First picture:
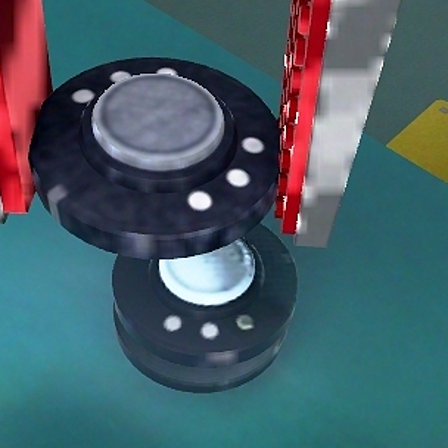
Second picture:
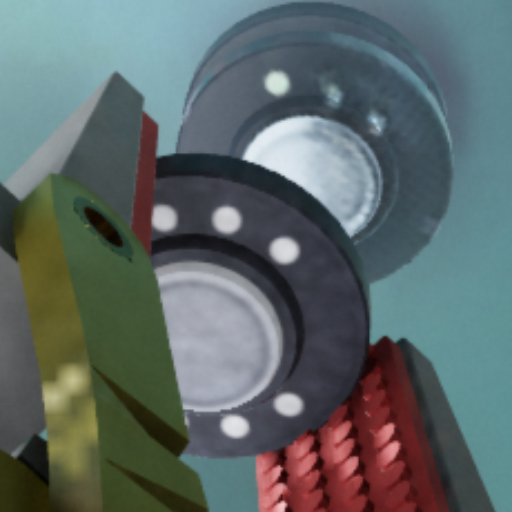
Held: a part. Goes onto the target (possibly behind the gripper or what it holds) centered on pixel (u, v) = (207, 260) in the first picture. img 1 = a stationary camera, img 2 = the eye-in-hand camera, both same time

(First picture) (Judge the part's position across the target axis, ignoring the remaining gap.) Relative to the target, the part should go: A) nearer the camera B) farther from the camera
B
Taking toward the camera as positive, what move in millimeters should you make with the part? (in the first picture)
-6.0 mm
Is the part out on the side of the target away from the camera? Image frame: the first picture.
No
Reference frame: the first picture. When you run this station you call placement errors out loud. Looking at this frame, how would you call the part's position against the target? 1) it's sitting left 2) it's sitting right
1
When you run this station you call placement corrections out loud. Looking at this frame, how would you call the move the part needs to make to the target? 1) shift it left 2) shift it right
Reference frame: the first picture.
2
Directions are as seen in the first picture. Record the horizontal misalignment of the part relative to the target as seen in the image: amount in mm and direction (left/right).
7.9 mm left
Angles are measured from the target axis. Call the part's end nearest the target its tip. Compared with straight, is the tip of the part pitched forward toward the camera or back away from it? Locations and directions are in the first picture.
The tip is pitched back away from the camera.
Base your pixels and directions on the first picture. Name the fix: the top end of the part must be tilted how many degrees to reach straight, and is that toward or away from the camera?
2 degrees away from the camera
